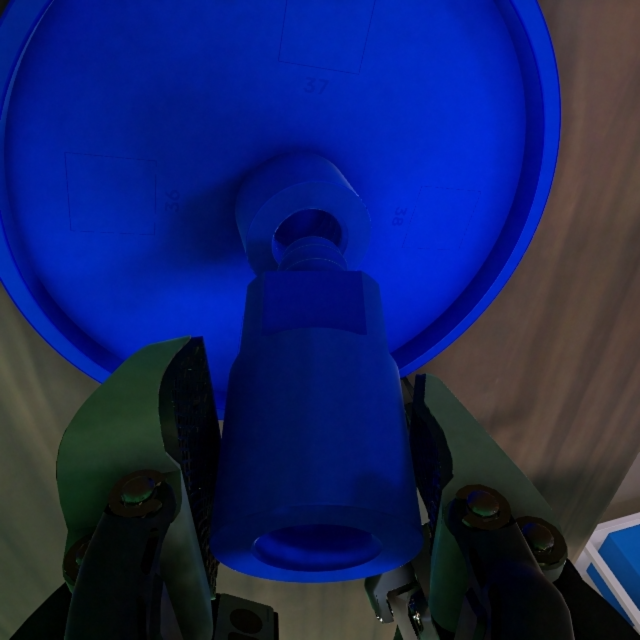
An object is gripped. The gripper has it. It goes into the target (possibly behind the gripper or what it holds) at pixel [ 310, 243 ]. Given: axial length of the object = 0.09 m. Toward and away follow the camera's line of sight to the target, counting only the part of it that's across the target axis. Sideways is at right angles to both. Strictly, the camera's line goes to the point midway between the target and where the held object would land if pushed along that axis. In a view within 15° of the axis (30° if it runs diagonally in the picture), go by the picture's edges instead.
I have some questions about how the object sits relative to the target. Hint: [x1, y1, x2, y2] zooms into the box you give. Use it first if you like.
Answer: [180, 90, 570, 480]
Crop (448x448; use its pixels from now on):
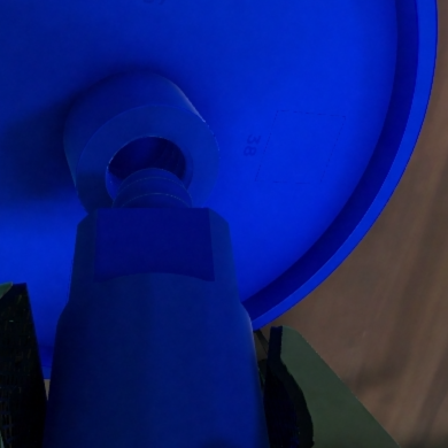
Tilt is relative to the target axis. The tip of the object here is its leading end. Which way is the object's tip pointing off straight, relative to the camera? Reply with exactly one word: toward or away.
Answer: toward
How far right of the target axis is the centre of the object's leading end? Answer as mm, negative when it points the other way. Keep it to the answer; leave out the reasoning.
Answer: -1.1
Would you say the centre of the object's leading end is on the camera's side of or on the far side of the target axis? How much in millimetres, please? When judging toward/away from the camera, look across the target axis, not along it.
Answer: 2.7 mm to the camera's side
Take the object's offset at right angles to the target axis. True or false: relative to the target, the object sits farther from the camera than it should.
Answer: False
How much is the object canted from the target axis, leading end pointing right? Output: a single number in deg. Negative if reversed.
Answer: 16
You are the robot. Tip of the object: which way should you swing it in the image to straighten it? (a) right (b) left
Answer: b
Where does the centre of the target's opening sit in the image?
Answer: (149, 176)
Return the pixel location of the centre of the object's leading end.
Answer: (152, 190)
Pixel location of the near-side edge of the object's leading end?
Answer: (140, 166)
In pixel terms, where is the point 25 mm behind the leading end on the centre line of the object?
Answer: (153, 256)
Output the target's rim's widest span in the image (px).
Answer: 88
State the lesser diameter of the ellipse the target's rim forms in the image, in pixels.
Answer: 75
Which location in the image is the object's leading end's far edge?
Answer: (164, 212)
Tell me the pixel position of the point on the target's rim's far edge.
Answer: (165, 208)
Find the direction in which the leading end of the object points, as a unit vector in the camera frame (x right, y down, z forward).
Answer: [-0.02, -0.74, 0.68]
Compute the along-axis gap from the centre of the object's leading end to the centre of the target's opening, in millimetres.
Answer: 11.0
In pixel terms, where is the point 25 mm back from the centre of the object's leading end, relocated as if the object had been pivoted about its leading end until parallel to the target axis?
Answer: (178, 242)
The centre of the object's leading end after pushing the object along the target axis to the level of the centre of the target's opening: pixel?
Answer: (143, 171)
